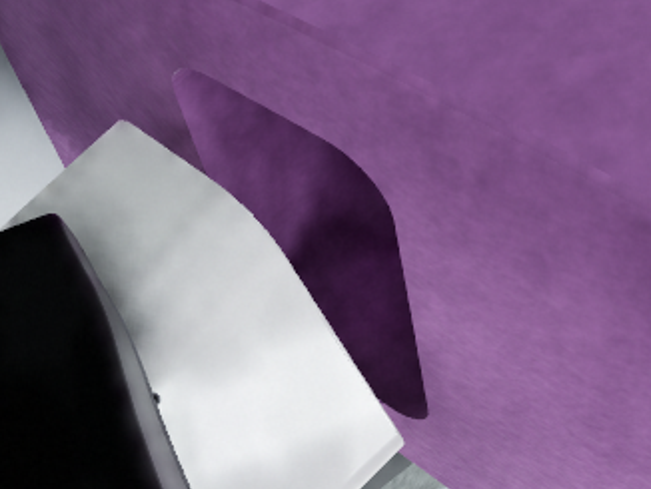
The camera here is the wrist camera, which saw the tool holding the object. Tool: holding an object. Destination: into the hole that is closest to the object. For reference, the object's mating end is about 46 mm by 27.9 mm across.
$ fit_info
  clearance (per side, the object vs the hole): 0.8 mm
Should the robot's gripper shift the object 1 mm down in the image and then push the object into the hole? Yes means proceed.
No. Swing the object's back end 9 degrees towards the camera, pivoting on its leading end. Roll it 9 degrees clockwise, as seen from its back end. Then make that move, and guide it straight in.
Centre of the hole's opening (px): (309, 261)
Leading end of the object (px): (270, 291)
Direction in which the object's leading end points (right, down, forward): [0.71, -0.69, 0.16]
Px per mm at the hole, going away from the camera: 3.2
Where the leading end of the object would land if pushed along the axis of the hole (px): (304, 259)
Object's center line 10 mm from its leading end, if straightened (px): (203, 356)
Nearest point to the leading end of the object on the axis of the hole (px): (274, 294)
